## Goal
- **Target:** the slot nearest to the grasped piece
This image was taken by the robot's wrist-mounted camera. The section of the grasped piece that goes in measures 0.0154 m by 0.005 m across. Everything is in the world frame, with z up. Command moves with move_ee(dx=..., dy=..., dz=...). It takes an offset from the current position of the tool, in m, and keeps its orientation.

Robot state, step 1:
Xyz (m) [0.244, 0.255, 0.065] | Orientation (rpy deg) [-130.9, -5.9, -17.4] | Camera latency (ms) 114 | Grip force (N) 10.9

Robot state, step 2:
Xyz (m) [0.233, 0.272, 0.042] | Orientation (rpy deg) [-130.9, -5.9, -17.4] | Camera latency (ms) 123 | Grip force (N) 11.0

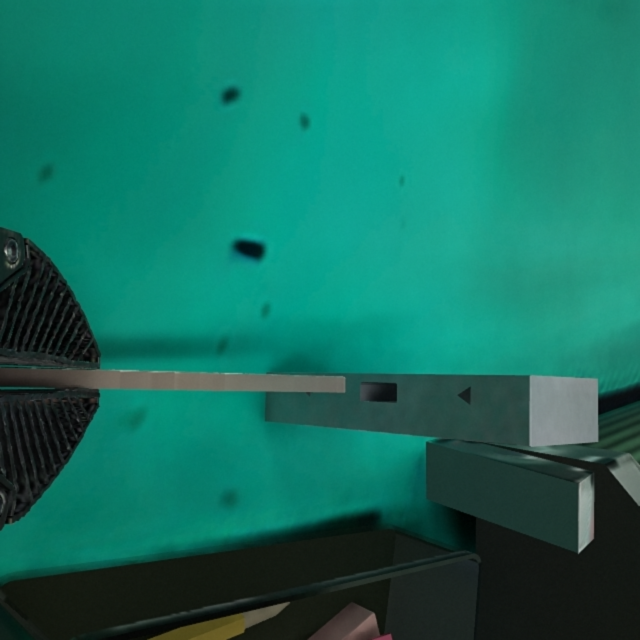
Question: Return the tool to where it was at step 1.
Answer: move_ee(dx=0.011, dy=-0.017, dz=0.023)
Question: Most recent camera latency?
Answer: 123 ms
